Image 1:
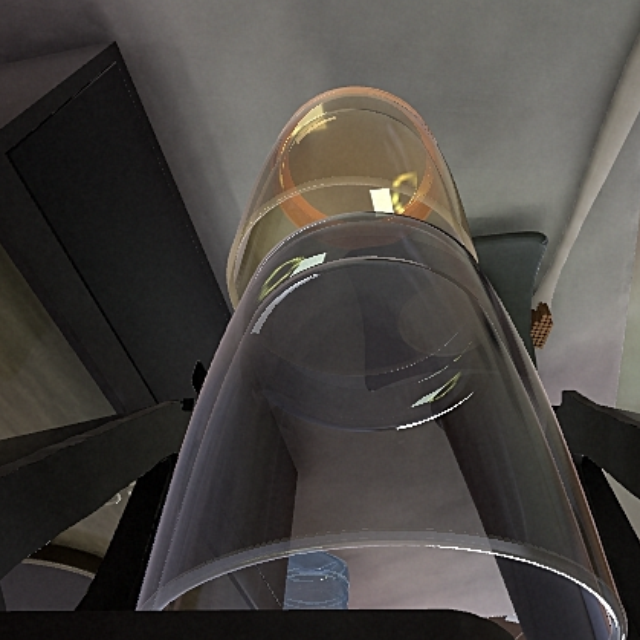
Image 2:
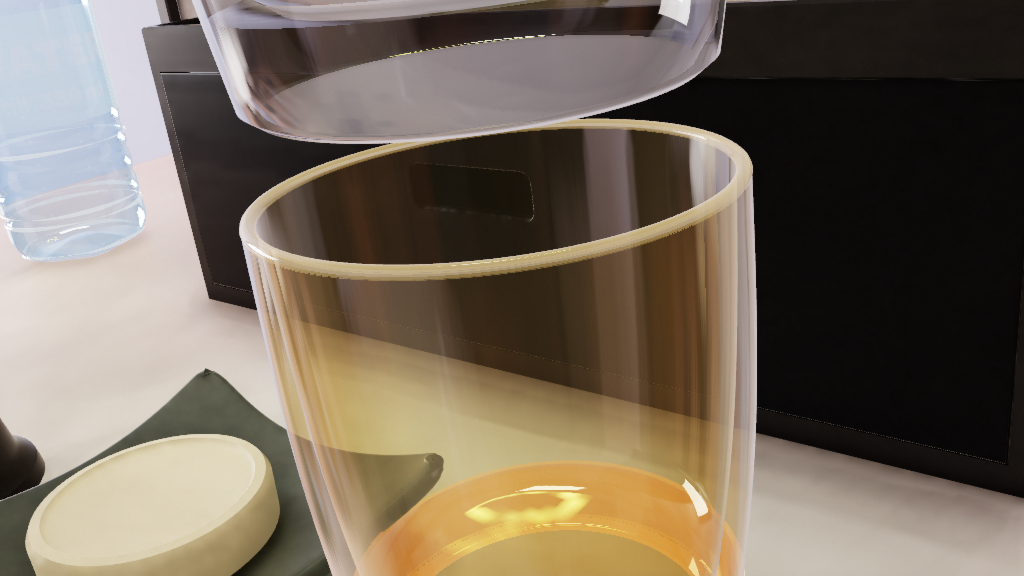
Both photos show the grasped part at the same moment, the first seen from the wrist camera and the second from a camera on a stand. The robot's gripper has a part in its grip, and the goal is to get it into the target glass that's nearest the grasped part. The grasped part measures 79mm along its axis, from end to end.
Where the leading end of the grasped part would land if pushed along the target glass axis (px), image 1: (368, 278)
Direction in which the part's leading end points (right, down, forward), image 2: [0.12, 0.91, 0.39]
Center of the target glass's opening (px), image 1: (353, 290)
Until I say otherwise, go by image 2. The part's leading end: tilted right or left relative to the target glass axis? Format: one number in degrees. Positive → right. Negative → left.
0
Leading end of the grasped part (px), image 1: (368, 312)
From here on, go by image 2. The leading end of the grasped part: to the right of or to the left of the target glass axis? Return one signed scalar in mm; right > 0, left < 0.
-0.4
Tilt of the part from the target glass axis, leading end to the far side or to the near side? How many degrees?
1° to the far side
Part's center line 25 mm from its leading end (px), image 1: (371, 385)
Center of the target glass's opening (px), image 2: (493, 177)
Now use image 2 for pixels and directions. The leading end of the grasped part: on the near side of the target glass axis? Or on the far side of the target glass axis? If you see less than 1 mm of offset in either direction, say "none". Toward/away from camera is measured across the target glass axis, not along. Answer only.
Near side
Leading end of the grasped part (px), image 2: (478, 82)
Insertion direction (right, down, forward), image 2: [0.12, 0.92, 0.37]
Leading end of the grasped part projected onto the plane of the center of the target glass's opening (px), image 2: (492, 189)
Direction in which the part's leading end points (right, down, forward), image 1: [-0.03, -0.59, 0.81]
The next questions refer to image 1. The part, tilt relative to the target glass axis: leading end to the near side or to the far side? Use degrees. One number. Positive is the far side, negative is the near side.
1
